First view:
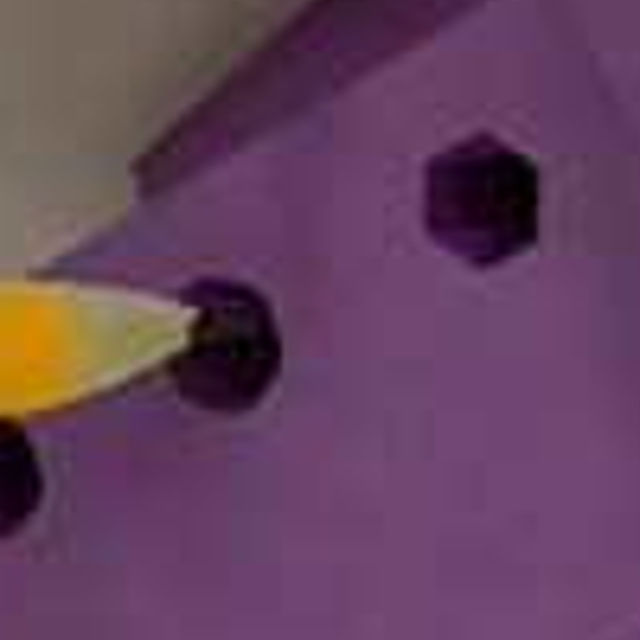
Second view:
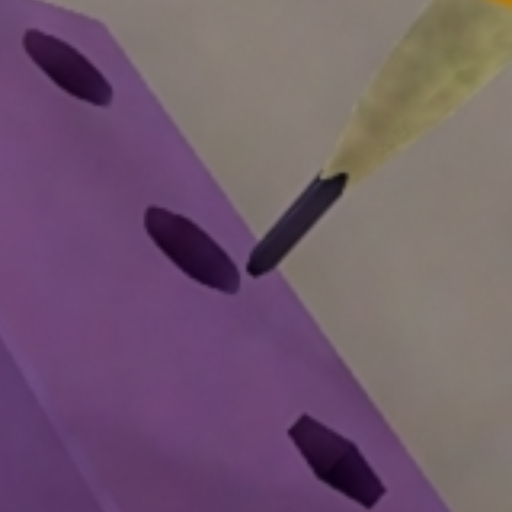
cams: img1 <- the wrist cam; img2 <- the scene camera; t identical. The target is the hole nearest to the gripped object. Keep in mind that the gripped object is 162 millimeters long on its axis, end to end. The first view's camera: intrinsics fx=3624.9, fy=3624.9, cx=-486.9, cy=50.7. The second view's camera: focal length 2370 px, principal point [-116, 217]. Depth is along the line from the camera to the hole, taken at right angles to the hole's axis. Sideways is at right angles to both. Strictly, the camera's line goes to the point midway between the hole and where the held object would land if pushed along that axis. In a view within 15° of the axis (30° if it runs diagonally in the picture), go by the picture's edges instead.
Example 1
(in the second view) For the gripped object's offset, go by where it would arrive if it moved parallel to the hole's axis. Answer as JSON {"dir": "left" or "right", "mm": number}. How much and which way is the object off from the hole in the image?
{"dir": "right", "mm": 4.2}
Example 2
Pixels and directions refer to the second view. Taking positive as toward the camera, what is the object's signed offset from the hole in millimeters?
+3.1 mm
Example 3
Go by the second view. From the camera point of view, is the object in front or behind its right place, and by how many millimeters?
In front, 3.1 mm
